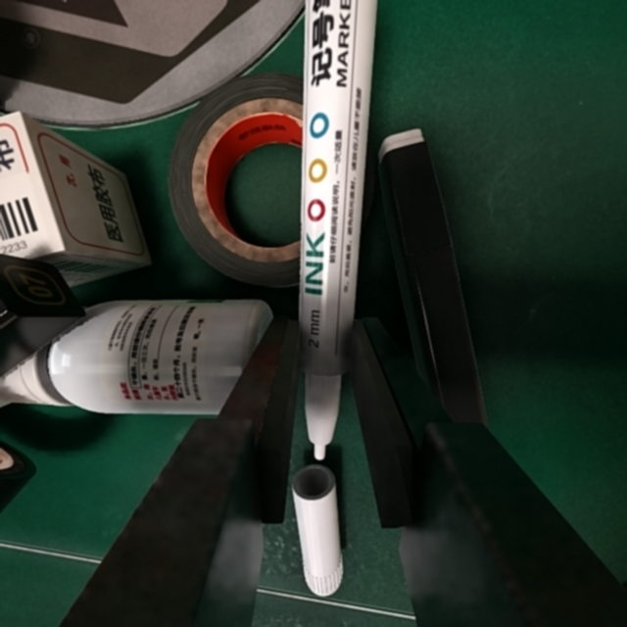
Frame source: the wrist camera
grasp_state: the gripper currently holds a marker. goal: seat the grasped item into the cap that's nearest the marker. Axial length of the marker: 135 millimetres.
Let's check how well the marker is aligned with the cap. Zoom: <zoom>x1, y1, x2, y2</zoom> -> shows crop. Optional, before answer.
<zoom>230, 370, 440, 580</zoom>
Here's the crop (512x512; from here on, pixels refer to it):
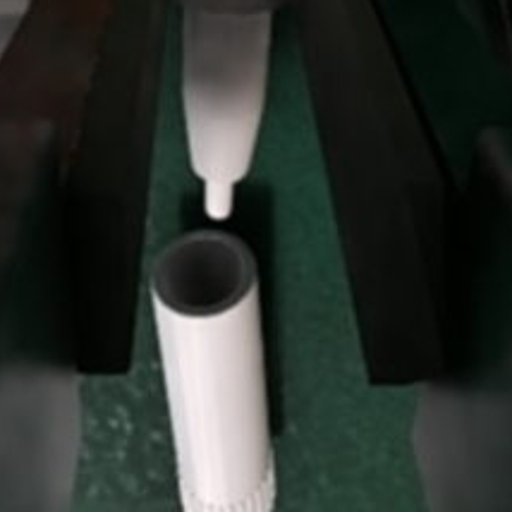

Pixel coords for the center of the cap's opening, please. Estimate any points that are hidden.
[203, 269]

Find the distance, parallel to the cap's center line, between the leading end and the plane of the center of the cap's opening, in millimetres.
12 mm

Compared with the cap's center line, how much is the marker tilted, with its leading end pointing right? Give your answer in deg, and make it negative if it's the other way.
-7

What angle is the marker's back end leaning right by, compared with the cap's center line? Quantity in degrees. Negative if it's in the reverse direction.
7

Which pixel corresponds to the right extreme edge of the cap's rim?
[243, 264]

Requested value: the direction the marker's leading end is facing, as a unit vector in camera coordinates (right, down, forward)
[-0.03, 0.97, 0.25]

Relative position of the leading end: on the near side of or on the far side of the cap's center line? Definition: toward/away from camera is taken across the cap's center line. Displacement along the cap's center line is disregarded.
near side

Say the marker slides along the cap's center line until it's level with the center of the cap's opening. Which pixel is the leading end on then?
[226, 292]

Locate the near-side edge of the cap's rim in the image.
[206, 305]

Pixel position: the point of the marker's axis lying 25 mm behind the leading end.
[226, 42]

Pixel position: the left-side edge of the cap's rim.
[163, 275]

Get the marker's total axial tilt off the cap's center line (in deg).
7°
